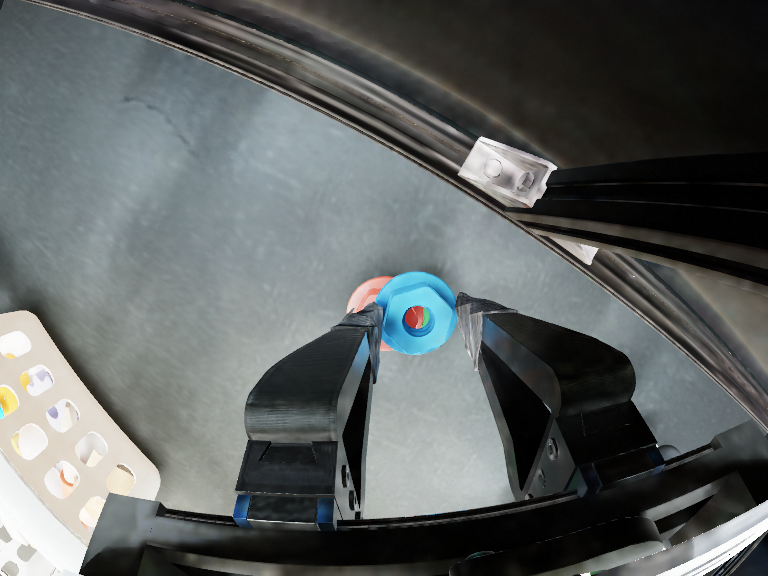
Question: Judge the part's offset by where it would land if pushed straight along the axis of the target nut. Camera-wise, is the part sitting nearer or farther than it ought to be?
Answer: nearer
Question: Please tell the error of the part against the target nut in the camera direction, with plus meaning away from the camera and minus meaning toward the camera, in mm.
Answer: -2 mm
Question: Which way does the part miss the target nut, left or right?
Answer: right
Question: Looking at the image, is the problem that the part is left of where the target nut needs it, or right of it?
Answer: It's right of it.
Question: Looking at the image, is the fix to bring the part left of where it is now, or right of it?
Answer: The fix is to bring it left.
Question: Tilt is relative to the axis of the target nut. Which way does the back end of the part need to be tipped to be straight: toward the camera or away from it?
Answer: The back end needs to be tipped away from the camera.
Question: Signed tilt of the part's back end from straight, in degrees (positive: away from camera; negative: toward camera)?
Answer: -4°
